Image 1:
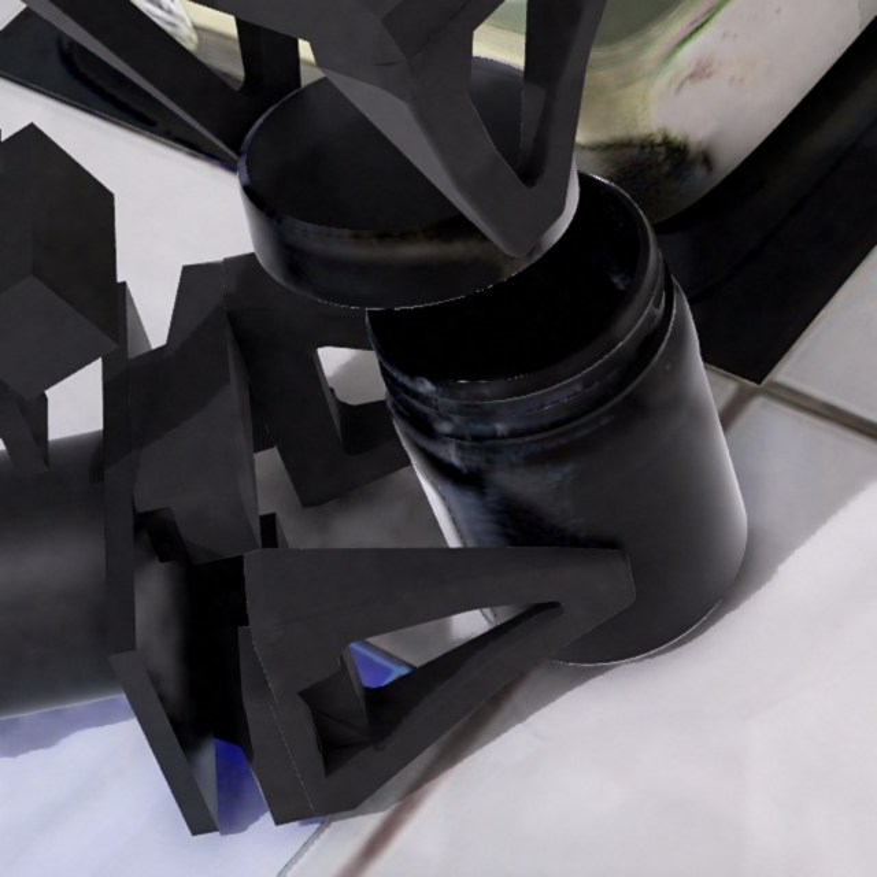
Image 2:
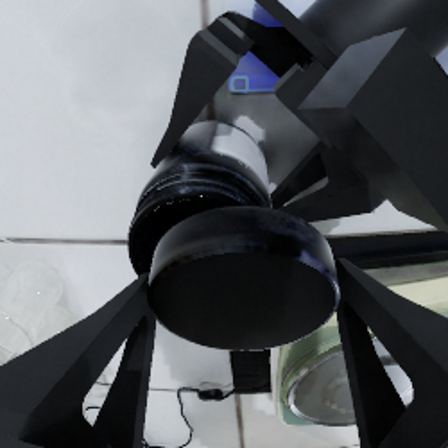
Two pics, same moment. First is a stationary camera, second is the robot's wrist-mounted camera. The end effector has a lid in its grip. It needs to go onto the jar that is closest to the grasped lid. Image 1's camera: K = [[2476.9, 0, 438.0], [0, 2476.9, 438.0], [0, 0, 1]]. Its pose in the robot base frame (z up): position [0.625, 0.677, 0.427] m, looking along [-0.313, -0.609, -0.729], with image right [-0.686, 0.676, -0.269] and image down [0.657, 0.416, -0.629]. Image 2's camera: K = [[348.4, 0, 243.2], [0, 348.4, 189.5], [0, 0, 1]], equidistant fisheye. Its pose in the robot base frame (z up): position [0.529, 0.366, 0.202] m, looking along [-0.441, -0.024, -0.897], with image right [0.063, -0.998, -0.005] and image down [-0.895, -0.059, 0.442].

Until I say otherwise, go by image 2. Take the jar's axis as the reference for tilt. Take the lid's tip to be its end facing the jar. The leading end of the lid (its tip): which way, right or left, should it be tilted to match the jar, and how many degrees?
Right, 2.7°
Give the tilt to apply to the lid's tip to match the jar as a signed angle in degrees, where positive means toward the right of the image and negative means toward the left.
+2.7°
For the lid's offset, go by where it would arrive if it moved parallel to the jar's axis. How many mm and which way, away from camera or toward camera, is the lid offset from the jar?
5 mm toward the camera.
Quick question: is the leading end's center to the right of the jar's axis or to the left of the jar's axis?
Right
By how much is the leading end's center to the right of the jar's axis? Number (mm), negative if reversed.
18
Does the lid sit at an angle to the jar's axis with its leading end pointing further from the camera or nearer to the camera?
Nearer
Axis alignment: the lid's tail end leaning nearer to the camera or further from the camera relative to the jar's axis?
Further
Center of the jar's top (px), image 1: (505, 269)
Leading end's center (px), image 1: (414, 209)
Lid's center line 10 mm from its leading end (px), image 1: (406, 166)
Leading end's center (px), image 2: (243, 272)
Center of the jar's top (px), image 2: (197, 260)
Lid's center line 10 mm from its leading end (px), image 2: (243, 295)
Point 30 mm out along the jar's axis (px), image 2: (187, 315)
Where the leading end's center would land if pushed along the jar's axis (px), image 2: (243, 255)
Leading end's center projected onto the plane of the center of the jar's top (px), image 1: (429, 247)
